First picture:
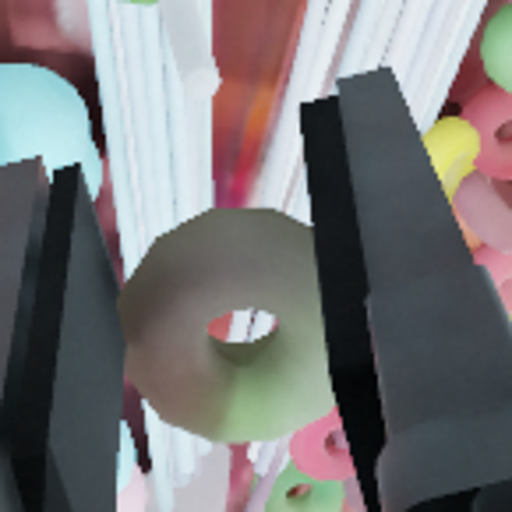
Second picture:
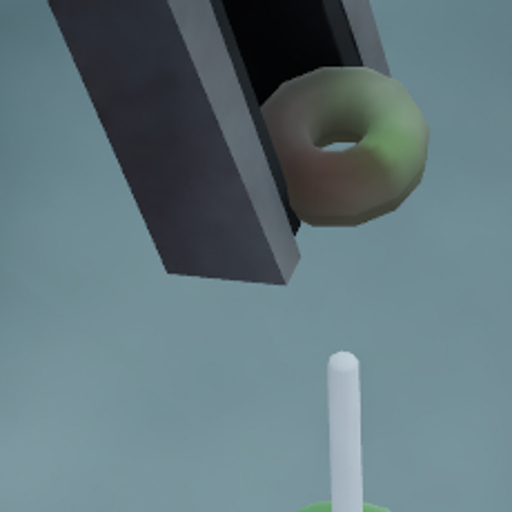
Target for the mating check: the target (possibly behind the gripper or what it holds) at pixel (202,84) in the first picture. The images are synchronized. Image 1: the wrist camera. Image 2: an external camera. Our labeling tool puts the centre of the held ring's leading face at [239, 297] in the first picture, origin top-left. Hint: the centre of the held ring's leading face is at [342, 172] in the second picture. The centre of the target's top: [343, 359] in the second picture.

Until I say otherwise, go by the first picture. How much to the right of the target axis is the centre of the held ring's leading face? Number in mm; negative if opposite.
-2
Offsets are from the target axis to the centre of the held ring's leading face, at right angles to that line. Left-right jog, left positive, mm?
-2 mm
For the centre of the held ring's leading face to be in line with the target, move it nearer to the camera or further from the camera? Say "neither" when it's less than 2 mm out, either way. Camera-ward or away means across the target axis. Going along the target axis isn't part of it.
neither
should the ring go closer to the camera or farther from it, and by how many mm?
closer to the camera, 1 mm
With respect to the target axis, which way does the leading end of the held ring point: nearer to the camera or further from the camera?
Further
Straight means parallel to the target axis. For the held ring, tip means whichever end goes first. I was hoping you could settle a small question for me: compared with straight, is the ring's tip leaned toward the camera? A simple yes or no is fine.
No
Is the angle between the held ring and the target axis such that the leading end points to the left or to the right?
Right
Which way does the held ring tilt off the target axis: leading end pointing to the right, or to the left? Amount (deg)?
Right, 6°
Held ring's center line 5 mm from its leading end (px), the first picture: [243, 335]
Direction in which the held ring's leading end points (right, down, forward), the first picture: [-0.10, -0.55, 0.83]
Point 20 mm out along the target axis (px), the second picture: [340, 218]
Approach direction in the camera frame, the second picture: [0.01, 0.69, 0.73]
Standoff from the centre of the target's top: 28 mm
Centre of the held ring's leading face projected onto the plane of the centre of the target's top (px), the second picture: [346, 376]
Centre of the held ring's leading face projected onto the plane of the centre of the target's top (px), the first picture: [180, 104]
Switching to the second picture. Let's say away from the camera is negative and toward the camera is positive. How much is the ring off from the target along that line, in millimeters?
+3 mm
